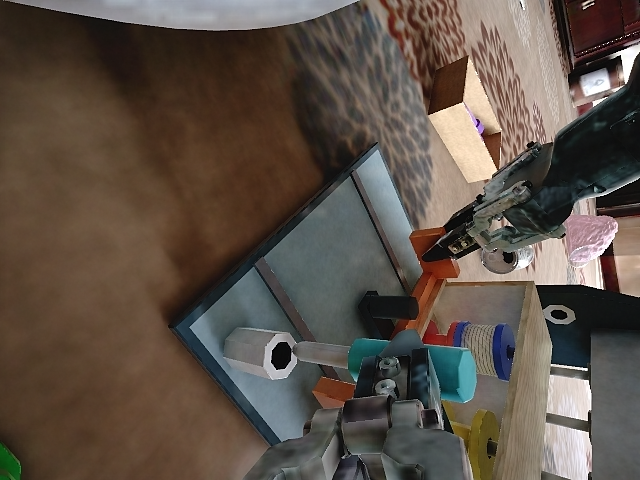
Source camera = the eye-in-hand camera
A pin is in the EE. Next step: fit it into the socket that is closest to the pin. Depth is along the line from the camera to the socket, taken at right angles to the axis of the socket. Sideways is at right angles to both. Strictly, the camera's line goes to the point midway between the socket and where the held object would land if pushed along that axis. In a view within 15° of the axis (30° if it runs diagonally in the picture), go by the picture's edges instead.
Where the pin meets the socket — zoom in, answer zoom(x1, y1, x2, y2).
zoom(260, 280, 360, 380)
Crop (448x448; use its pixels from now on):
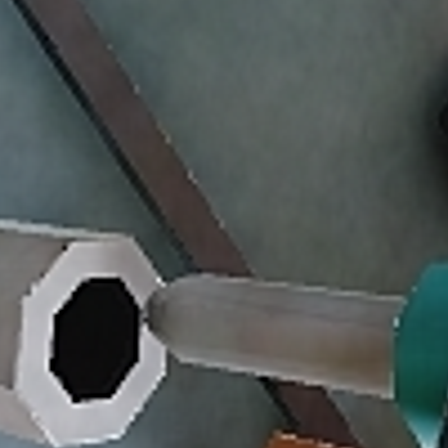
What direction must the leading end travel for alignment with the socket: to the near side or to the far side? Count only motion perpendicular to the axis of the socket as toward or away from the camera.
Near side
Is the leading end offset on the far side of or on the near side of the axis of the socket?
Far side
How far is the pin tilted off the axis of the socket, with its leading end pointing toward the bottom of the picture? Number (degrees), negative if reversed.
1
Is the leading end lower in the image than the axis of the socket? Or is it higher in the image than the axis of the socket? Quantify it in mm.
Higher, 4.0 mm
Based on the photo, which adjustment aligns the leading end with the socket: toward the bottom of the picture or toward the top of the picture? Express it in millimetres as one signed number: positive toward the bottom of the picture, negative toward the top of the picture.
4.0
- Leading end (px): [159, 312]
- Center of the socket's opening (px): [97, 338]
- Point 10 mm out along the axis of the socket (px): [157, 351]
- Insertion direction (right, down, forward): [-0.73, 0.10, 0.68]
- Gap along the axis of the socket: 2.7 mm
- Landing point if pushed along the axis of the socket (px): [143, 309]
